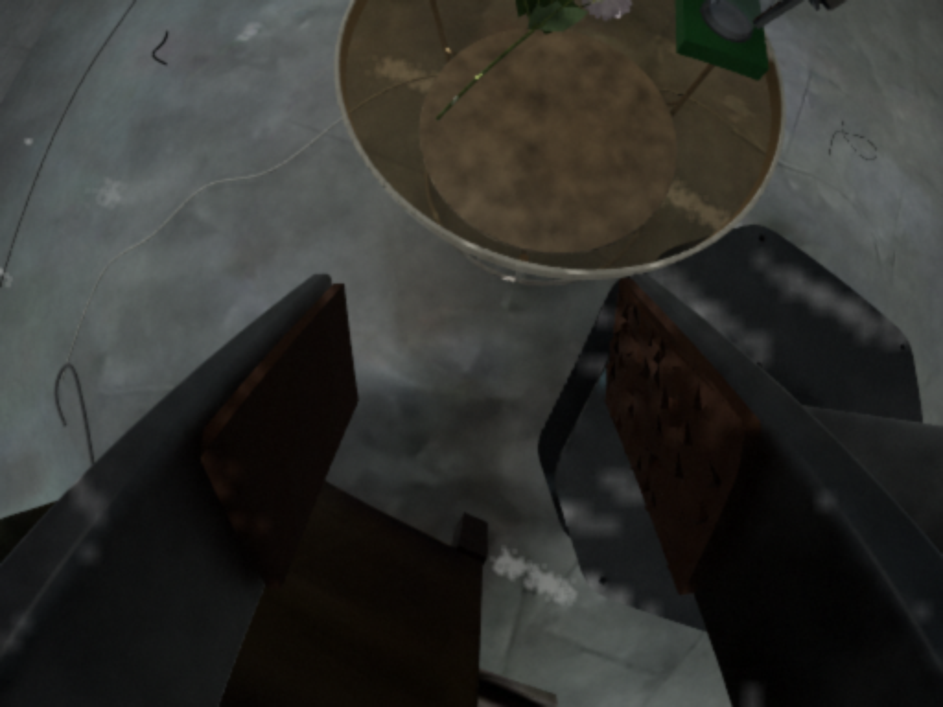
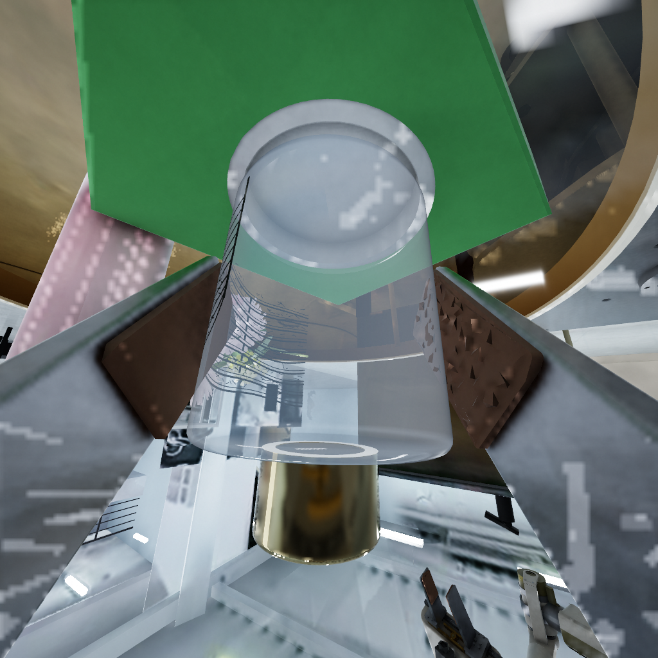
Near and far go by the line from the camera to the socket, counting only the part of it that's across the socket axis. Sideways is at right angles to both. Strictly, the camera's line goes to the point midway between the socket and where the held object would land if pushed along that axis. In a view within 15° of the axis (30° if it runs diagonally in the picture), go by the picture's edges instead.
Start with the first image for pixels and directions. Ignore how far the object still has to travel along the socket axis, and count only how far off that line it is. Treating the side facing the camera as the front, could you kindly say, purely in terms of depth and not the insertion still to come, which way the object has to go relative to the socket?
Toward the front
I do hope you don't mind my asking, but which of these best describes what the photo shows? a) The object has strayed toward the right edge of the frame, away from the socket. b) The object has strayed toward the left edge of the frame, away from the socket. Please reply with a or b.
a
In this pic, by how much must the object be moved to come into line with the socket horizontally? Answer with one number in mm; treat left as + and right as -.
+1.5 mm
